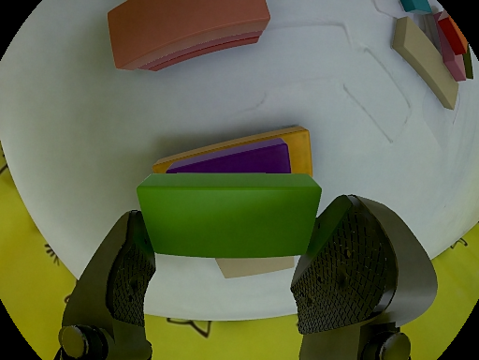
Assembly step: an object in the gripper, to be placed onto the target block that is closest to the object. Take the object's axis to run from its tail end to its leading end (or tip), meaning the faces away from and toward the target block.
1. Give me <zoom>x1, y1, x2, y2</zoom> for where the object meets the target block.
<zoom>90, 60, 350, 320</zoom>
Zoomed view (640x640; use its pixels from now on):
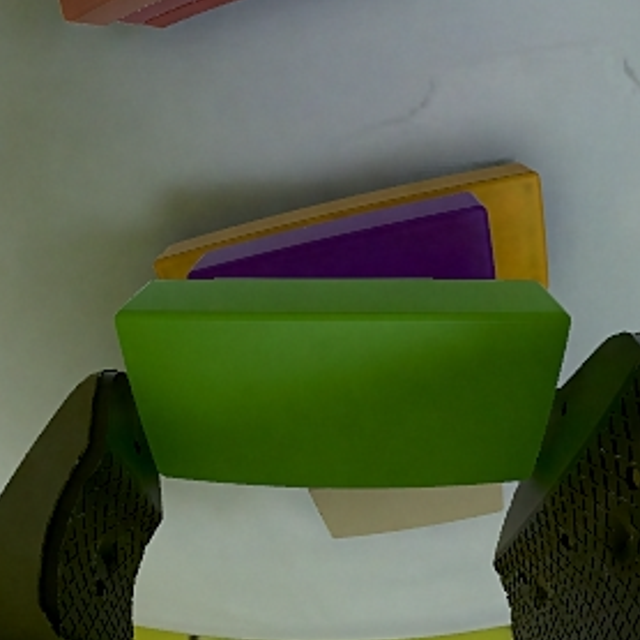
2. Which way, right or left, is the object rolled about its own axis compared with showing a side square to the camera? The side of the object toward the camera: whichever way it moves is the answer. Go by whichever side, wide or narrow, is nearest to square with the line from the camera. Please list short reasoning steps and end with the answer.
Across its leading end, its midline runs from [164, 361] to [526, 362]
Square to the camera, that would run from [162, 349] to [523, 374]
So it's rolled about 4° left
=> Left
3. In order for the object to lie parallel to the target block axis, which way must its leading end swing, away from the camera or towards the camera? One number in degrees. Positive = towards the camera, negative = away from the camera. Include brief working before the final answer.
Leading end at [342, 365]
10 mm back along its center line: [340, 403]
If it were straight, that would be at [339, 407]
The difference has a component of 3.4 px towards the camera
At about 5.52 px/mm, that's 3.4 / 5.52 = 0.6 mm
Its tail end leans asin(0.6 / 10) = 3° that way, so its leading end points away from the camera
=> +3
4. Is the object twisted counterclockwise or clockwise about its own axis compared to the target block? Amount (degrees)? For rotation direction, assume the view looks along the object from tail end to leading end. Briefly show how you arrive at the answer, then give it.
Across its leading end, its midline runs from [164, 361] to [526, 362]
Matched to the target block, that would run from [176, 395] to [528, 324]
So it's rolled about 13° clockwise
=> 13° clockwise
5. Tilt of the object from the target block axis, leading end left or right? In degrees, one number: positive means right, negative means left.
0
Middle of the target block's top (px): [346, 309]
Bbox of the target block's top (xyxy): [181, 203, 504, 393]
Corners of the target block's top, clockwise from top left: [181, 273], [489, 203], [504, 341], [233, 393]
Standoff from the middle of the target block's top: 19.5 mm
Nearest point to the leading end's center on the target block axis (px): [342, 368]
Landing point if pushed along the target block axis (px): [347, 307]
